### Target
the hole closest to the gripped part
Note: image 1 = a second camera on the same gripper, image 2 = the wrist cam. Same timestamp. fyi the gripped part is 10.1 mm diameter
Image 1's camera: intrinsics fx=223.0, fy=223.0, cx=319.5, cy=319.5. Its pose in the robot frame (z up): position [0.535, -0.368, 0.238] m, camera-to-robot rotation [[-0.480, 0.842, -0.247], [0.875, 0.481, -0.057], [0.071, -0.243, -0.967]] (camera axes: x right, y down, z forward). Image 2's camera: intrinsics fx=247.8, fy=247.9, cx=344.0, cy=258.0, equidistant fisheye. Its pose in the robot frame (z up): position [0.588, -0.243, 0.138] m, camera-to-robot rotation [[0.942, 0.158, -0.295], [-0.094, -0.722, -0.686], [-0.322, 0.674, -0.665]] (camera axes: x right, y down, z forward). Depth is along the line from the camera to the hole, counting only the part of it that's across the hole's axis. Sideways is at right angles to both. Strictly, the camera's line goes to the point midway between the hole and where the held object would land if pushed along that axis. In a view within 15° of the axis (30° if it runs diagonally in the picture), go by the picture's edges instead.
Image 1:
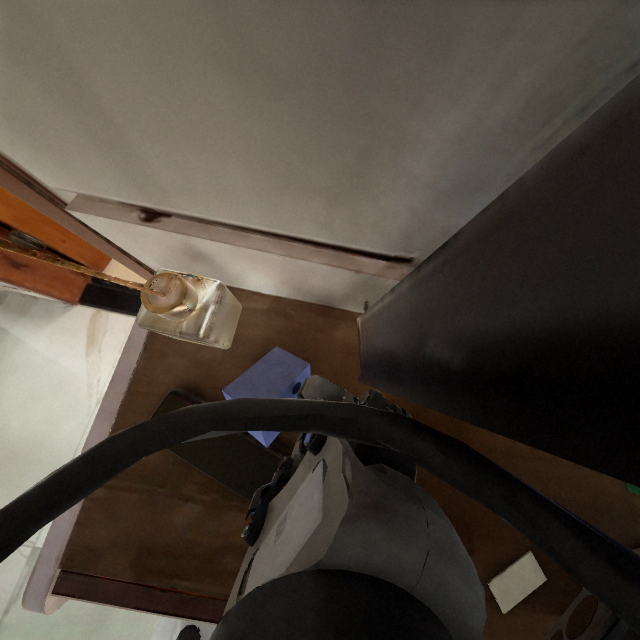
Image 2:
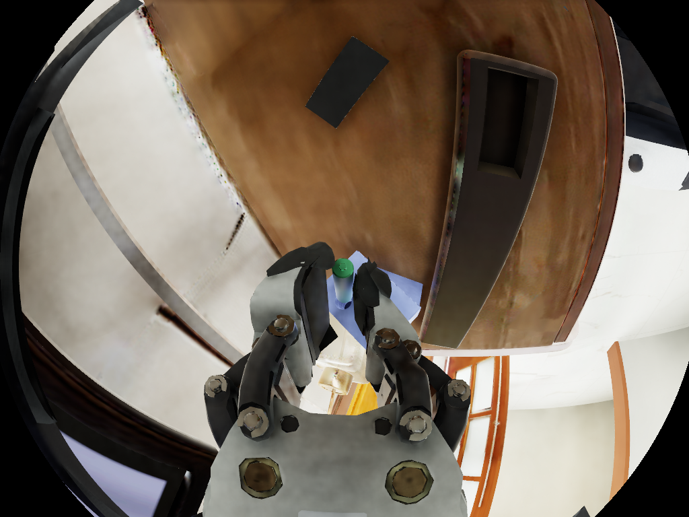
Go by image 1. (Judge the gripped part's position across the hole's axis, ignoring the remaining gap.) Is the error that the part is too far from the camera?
Yes
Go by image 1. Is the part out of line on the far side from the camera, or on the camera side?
On the far side from the camera, 3 mm.
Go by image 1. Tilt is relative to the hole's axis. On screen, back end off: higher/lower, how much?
Lower, 10.2°
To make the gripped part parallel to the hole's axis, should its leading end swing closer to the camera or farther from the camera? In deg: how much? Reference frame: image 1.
farther, 7.5°
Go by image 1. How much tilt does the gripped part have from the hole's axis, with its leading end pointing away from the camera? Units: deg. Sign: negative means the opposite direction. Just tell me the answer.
-7.5
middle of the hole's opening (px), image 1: (296, 388)
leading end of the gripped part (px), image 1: (300, 391)
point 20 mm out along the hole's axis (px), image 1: (317, 400)
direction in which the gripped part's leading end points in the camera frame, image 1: [-0.75, -0.53, 0.41]
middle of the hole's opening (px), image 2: (343, 301)
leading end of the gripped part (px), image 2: (344, 295)
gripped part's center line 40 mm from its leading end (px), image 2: (342, 270)
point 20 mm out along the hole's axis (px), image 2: (334, 293)
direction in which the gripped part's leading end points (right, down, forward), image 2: [0.02, 0.43, 0.90]
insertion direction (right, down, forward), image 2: [0.22, 0.36, 0.91]
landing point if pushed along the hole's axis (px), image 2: (345, 296)
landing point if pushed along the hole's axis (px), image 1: (297, 389)
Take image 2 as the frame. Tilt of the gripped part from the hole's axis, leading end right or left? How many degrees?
left, 12.1°
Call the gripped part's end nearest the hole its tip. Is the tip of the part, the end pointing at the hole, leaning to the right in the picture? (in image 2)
No
